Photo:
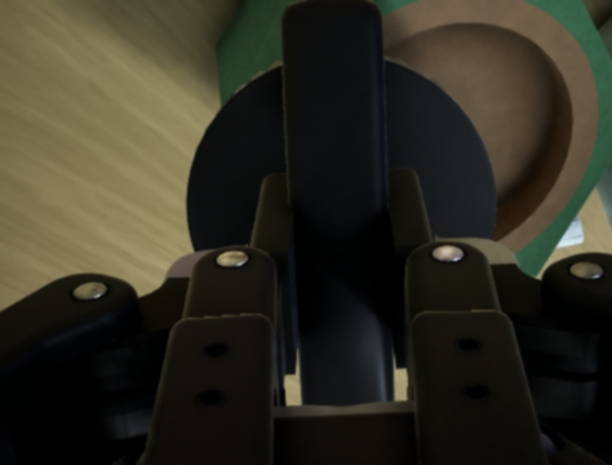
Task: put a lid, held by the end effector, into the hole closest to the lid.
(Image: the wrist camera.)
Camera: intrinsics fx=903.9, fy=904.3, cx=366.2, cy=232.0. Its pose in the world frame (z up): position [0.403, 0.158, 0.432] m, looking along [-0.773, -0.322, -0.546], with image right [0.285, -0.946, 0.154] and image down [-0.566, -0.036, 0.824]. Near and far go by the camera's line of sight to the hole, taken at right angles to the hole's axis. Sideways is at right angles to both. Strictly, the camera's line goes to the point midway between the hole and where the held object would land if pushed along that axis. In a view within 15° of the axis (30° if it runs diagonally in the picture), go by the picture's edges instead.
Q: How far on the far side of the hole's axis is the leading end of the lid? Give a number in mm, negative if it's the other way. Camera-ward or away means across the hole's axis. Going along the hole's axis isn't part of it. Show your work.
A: Leading end at (341, 189), hole at (449, 151)
Gap along the axis ≈ 14.7 mm
Pushed straight in, it lands at (328, 161)
Its miss has a component of 53.8 px closer to the camera
Scale that way ≈ 3.26 px/mm
Offset = 53.8 / 3.26 = 16.5 mm
=> -16.5

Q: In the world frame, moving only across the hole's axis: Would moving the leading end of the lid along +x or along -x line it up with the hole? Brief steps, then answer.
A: Move right ≈ 28.0 mm, along [0.58, -0.77, -0.25]
Move farther from the camera ≈ 16.5 mm, along [-0.71, -0.64, 0.31]
x: 28.0 × 0.58 + 16.5 × -0.71 = 4.5 mm
=> +x

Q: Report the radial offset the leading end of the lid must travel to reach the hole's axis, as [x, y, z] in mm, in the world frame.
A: [4.7, -32.1, -2.0]

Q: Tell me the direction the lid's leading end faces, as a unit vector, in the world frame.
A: [-0.59, -0.27, -0.76]

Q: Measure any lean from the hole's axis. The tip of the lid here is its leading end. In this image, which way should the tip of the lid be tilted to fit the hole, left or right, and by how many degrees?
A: Left, 3 degrees

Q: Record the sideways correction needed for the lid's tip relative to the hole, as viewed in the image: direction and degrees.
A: Left, 3°

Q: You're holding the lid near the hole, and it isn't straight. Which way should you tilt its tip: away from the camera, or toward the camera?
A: toward

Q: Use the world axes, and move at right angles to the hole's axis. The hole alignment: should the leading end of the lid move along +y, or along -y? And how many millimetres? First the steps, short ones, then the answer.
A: Move right ≈ 28.0 mm, along [0.58, -0.77, -0.25]
Move farther from the camera ≈ 16.5 mm, along [-0.71, -0.64, 0.31]
y: 28.0 × -0.77 + 16.5 × -0.64 = -32.1 mm
=> 32.1 mm -y
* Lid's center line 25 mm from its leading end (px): (342, 216)
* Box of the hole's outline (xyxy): [319, 22, 572, 262]
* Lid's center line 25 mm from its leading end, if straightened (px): (368, 246)
